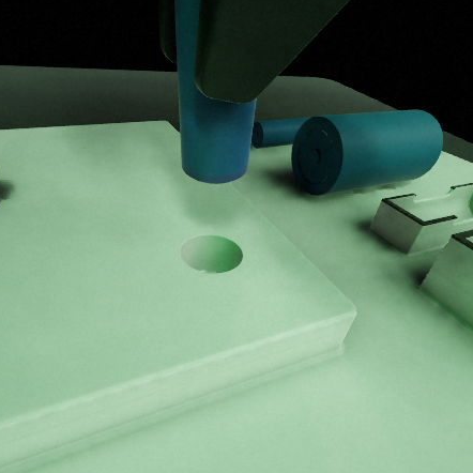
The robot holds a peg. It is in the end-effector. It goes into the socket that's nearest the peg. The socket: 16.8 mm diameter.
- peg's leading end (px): (214, 166)
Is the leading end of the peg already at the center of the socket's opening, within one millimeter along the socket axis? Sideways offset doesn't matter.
no
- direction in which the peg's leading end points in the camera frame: [-0.01, 0.69, 0.72]
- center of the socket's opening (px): (211, 252)
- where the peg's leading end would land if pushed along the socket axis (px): (208, 240)
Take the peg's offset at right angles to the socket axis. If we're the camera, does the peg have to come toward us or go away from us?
toward us
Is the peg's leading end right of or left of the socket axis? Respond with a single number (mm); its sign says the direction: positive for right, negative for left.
-1.2
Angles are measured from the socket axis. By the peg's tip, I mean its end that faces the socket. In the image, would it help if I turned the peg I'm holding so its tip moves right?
No
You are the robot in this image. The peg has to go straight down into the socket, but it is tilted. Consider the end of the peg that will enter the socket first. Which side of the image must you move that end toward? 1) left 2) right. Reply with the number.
1
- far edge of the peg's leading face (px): (216, 149)
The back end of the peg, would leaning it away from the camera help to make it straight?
Yes
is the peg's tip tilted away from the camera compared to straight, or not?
yes
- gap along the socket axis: 22.4 mm
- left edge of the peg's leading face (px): (181, 164)
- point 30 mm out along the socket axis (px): (222, 142)
